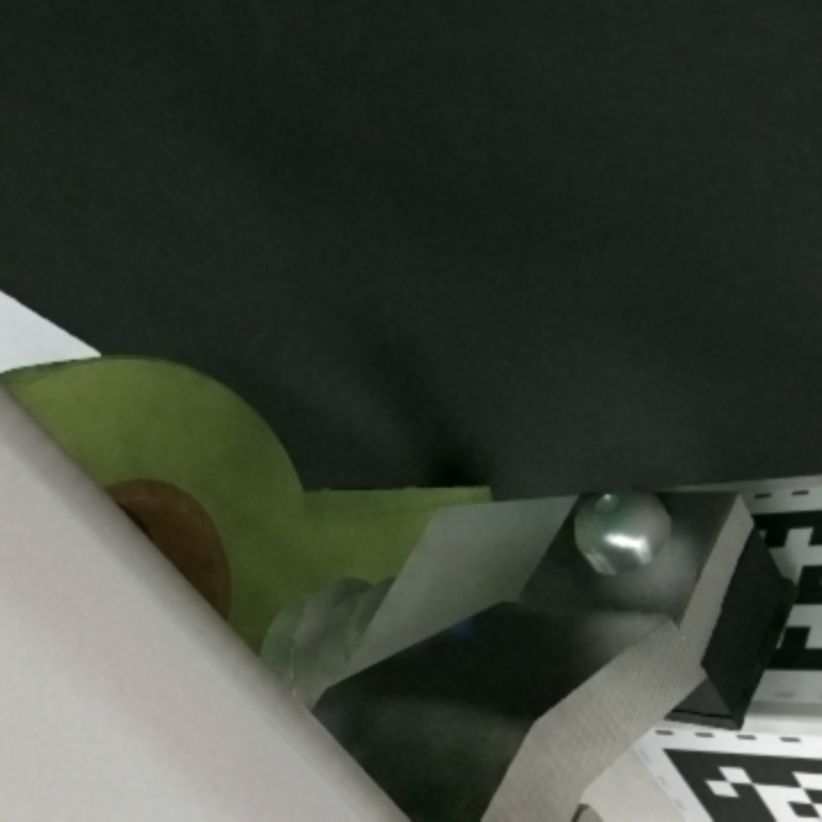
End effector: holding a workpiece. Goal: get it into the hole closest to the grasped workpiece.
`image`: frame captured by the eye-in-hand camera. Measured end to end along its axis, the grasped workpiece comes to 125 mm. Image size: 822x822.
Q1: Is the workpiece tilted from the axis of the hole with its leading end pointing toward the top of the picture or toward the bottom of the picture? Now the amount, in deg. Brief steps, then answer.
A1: Leading end at [310, 665]
50 mm back along its center line: [605, 674]
If it were straight, that would be at [603, 708]
The difference has a component of 34.0 px toward the top of the picture
At about 8.88 px/mm, that's 34.0 / 8.88 = 3.8 mm
Its back end leans asin(3.8 / 50) = 4° that way, so its leading end points toward the bottom of the picture
Answer: Down, 4°
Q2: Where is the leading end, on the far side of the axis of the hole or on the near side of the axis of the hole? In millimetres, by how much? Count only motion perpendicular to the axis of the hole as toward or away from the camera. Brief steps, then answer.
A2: Leading end at [310, 665], hole at [140, 593]
Gap along the axis ≈ 26.8 mm
Pushed straight in, it lands at [195, 648]
Its miss has a component of 64.5 px to the far side
Scale that way ≈ 5.46 px/mm
Offset = 64.5 / 5.46 = 11.8 mm
Answer: Far side, 11.8 mm
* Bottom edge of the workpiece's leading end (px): [302, 738]
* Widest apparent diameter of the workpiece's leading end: 145 px
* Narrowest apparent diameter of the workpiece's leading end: 104 px
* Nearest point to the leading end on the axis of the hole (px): [254, 604]
